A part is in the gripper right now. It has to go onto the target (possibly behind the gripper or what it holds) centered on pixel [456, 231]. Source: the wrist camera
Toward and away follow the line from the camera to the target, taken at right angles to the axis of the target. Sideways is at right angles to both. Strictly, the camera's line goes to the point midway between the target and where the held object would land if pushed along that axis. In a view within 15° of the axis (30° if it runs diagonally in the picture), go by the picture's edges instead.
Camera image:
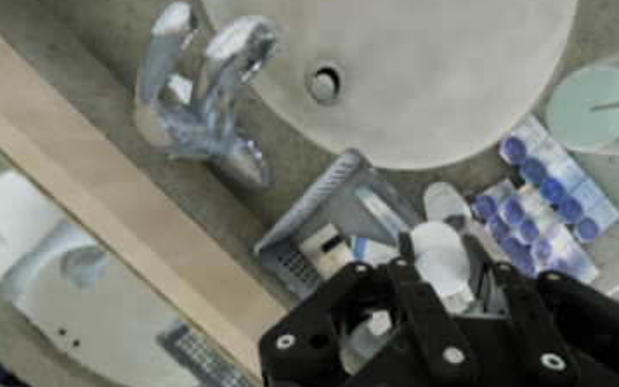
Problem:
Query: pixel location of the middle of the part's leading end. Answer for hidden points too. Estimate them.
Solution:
(432, 244)

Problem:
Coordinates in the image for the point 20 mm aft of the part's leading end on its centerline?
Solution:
(436, 259)

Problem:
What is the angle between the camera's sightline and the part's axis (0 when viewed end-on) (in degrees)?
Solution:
26.3 deg

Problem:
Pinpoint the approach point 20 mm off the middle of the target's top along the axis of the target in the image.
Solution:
(461, 241)

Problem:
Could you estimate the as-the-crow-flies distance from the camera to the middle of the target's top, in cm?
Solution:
20.6 cm

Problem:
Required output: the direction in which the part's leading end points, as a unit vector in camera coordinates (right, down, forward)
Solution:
[0.07, -0.36, 0.93]

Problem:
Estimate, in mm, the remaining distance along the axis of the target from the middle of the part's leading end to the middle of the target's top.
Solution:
Can't tell exactly at this size: probably 12 to 33 mm. A closer look would help.

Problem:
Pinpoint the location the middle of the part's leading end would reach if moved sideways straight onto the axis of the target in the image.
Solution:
(461, 241)

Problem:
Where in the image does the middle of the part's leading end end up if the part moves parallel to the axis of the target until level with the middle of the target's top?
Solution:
(429, 234)
